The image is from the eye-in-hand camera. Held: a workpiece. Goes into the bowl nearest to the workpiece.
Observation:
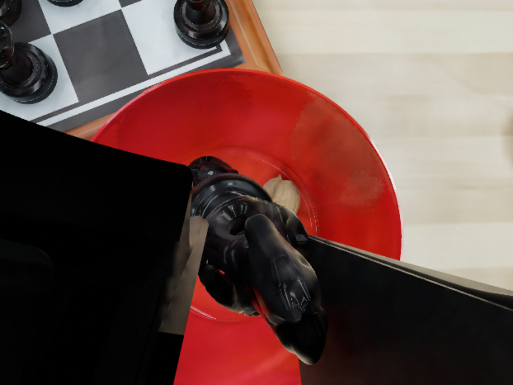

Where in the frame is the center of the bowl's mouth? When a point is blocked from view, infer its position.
[234, 235]

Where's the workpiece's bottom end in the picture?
[228, 220]

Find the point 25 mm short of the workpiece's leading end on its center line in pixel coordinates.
[238, 234]

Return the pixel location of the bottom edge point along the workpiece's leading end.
[227, 267]

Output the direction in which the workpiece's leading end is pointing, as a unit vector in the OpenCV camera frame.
[-0.17, -0.08, 0.98]

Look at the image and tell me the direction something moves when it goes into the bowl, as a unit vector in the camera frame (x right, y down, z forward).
[-0.06, 0.09, 0.99]

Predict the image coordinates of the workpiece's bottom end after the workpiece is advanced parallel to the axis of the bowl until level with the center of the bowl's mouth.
[228, 221]

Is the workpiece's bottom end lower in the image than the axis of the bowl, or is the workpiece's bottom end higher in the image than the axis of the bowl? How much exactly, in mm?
5.6 mm higher

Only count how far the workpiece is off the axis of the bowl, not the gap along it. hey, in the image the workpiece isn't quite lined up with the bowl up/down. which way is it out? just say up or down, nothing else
up

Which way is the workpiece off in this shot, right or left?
It's off to the left.

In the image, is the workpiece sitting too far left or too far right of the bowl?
Left

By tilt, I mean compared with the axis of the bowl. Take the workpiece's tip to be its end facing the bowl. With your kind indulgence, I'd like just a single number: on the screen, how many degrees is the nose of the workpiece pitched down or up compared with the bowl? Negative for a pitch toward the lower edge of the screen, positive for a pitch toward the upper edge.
+10°
